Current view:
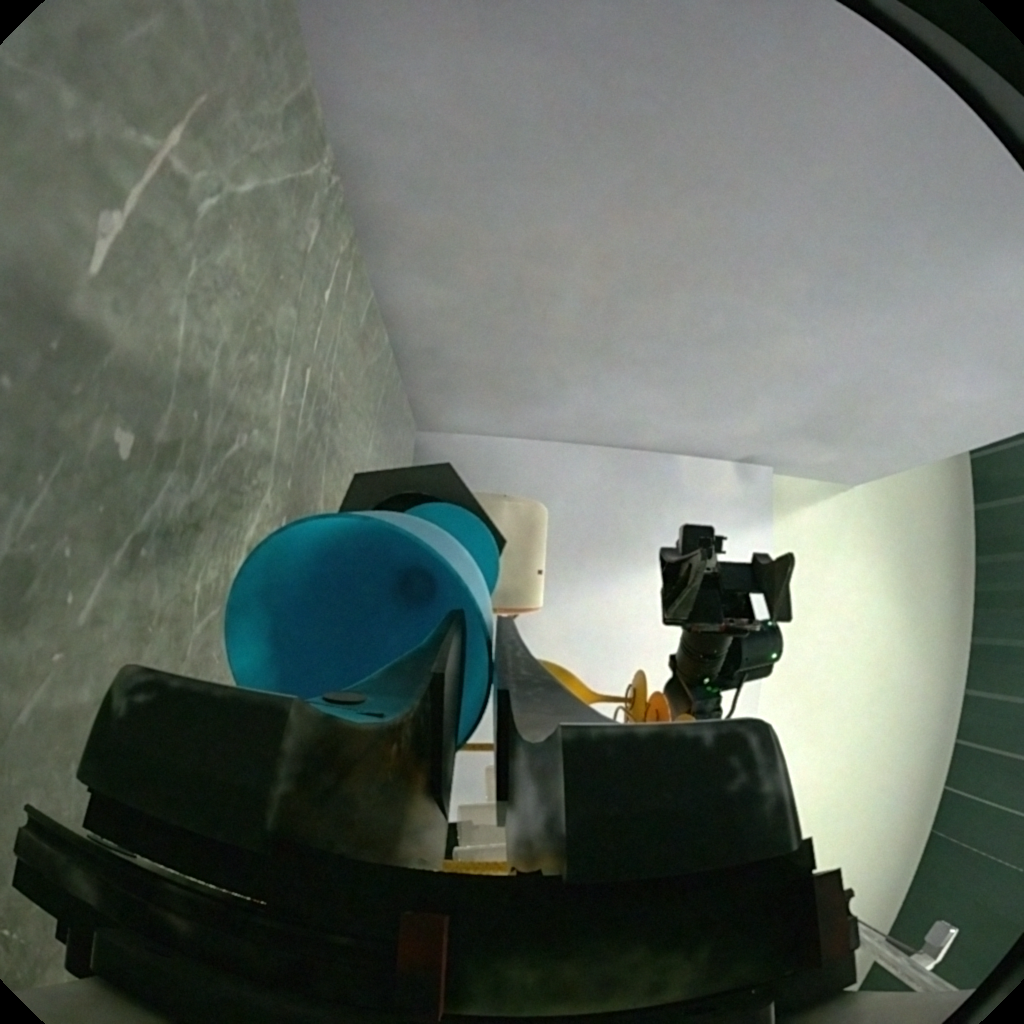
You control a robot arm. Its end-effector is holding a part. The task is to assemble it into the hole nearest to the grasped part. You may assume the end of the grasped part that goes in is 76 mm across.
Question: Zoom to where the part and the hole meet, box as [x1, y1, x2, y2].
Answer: [320, 440, 590, 710]
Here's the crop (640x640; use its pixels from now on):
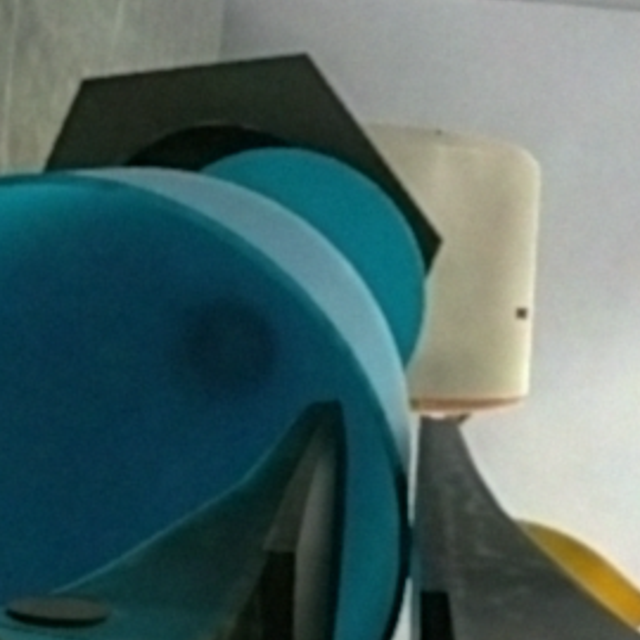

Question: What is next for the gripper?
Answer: Swing the part's back end 5° to the right and 6° toward the top of the picture, pivoting on its leading end. Move the part 19 mm to the left and 7 mm toward the top of the picture. Then guide it straight in.

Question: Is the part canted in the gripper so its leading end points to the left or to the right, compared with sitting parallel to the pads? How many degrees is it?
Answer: 2° right

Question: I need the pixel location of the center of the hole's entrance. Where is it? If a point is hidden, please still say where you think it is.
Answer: (212, 264)

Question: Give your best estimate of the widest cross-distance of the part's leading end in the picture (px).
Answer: 292

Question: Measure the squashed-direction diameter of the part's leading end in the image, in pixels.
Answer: 281

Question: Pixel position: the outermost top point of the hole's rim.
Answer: (213, 121)

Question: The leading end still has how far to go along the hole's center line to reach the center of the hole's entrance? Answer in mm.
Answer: Can't tell exactly from nearly end-on: probably 0 to 24 mm. A look from the side would settle it.

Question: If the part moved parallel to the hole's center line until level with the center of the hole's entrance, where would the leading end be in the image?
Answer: (283, 292)
